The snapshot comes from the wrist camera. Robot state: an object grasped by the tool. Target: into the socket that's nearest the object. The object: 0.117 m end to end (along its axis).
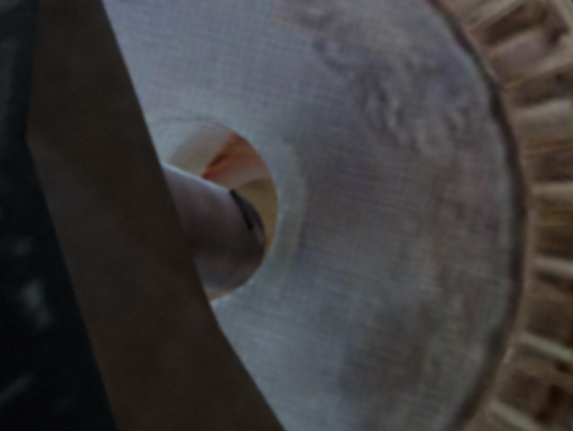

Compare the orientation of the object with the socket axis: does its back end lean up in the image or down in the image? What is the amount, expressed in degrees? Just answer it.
down, 1.0°

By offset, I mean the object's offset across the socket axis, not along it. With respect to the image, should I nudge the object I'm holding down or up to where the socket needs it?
up

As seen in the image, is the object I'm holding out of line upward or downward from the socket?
downward

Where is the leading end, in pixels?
(215, 239)

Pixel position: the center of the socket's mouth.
(186, 209)

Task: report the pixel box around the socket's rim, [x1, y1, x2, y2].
[97, 117, 278, 304]

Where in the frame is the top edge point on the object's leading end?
(214, 188)

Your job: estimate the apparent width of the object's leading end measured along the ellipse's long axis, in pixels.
104 px

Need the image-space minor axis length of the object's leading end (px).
100 px

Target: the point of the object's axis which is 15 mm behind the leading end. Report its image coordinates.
(194, 234)

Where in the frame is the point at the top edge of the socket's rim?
(183, 116)

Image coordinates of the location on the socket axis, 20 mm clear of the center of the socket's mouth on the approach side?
(155, 197)

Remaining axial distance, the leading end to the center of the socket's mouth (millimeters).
Can't tell exactly from nearly end-on: about 9 to 33 mm. A look from the side would help.

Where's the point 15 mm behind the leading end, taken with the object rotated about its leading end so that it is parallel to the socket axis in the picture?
(193, 232)

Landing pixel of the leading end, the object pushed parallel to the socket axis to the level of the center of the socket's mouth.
(234, 246)

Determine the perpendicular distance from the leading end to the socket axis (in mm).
8.9 mm

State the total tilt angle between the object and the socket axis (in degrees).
1.1°
